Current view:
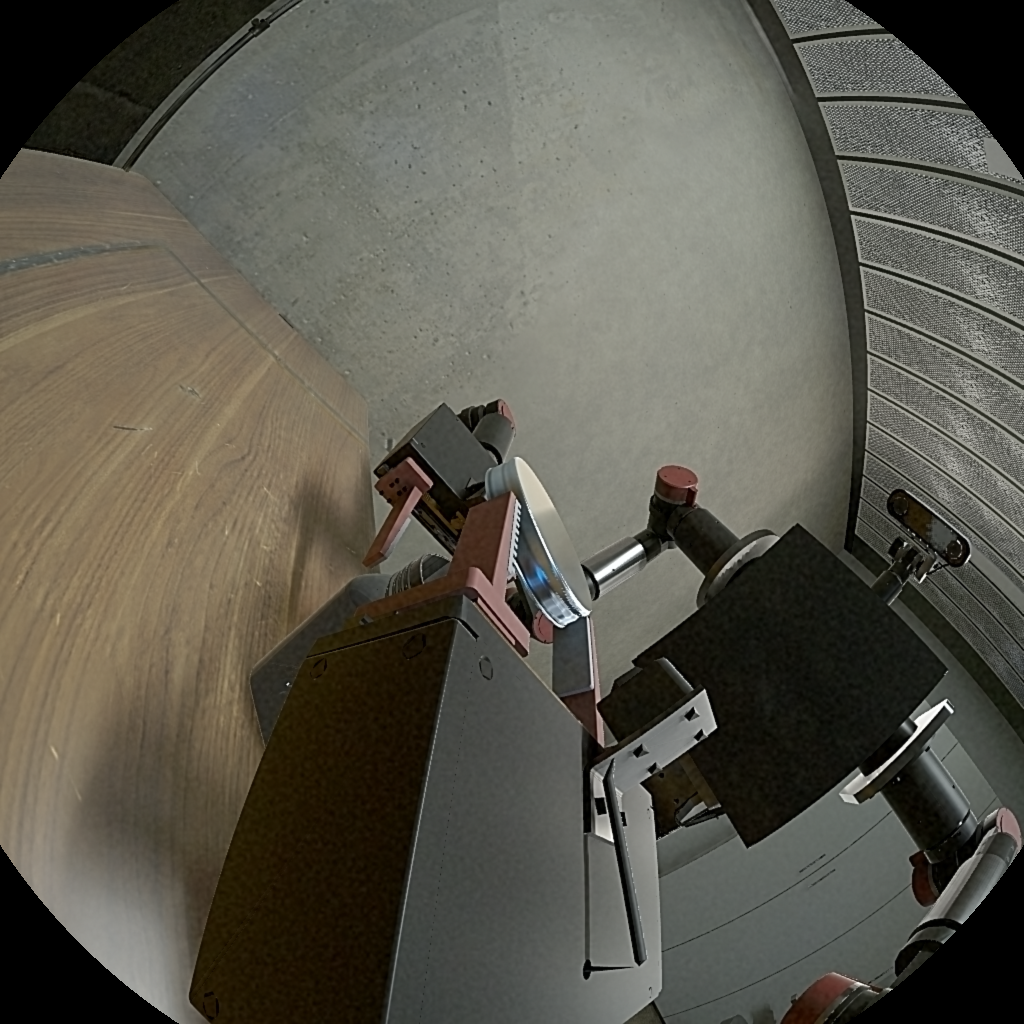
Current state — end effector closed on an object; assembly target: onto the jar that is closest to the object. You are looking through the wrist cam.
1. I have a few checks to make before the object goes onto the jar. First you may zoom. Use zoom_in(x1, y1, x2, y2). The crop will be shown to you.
zoom_in(350, 430, 670, 750)
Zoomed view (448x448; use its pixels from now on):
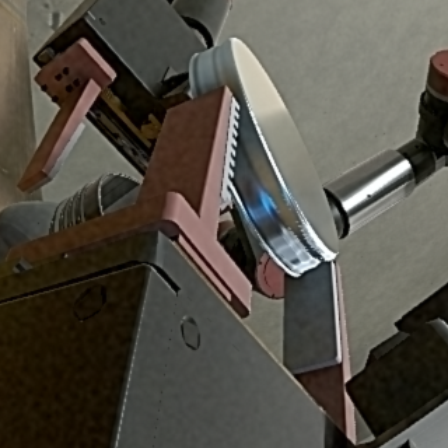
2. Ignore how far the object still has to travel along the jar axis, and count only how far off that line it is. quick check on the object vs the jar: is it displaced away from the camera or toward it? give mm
away from the camera, 10.4 mm
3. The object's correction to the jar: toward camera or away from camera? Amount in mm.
Toward camera, 10.4 mm.
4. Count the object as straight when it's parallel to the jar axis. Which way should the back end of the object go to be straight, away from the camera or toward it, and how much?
Away from the camera, 4 degrees.
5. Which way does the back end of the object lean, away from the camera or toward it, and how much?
Toward the camera, 4 degrees.
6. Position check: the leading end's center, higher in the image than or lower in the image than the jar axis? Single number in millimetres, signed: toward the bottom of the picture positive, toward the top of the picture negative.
-11.0
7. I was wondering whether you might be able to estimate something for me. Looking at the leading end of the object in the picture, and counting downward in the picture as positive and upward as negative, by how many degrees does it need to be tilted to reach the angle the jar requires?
+12°
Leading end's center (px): (248, 165)
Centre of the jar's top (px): (176, 260)
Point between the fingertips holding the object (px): (262, 199)
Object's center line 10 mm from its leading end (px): (274, 153)
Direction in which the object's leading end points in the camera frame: [-0.88, 0.43, 0.21]
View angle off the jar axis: 71°
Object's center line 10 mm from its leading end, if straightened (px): (271, 147)
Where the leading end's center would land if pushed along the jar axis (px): (165, 229)
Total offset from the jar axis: 15.1 mm
